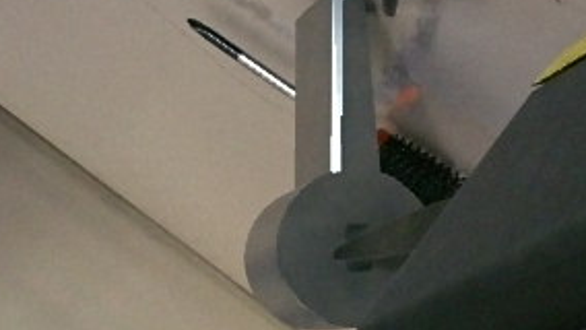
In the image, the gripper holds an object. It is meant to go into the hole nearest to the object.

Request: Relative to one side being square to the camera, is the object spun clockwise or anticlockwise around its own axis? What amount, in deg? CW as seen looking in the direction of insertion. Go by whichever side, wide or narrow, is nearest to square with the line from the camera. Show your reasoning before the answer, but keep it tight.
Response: Across its leading end, its midline runs from [334, 261] to [336, 248]
Square to the camera, that would run from [337, 261] to [333, 248]
So it's rolled about 28° clockwise
=> 28 degrees clockwise

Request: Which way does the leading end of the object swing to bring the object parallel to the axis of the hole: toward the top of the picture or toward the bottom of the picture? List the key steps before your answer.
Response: Leading end at [335, 255]
20 mm back along its center line: [388, 239]
If it were straight, that would be at [361, 248]
The difference has a component of 9.9 px toward the top of the picture
At about 5.6 px/mm, that's 9.9 / 5.6 = 1.8 mm
Its back end leans asin(1.8 / 20) = 5° that way, so its leading end points toward the bottom of the picture
=> up

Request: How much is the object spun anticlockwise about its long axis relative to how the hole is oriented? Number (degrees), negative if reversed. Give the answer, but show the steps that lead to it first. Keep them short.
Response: Across its leading end, its midline runs from [334, 261] to [336, 248]
Matched to the hole, that would run from [336, 261] to [335, 248]
So it's rolled about 13° clockwise
=> -13

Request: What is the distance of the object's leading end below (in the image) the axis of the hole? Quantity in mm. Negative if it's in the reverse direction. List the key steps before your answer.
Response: Leading end at [335, 255], hole at [358, 247]
Gap along the axis ≈ 0.3 mm
Pushed straight in, it lands at [335, 255]
Its miss has a component of 8.5 px toward the bottom of the picture
Scale that way ≈ 5.25 px/mm
Offset = 8.5 / 5.25 = 1.6 mm
=> 1.6

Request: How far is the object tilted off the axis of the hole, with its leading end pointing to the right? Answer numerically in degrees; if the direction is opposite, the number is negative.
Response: -15

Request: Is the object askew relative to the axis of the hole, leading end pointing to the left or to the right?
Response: left
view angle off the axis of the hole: 14 degrees
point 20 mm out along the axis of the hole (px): [385, 240]
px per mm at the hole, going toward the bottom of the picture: 5.2
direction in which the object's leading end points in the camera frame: [-0.64, 0.16, 0.75]
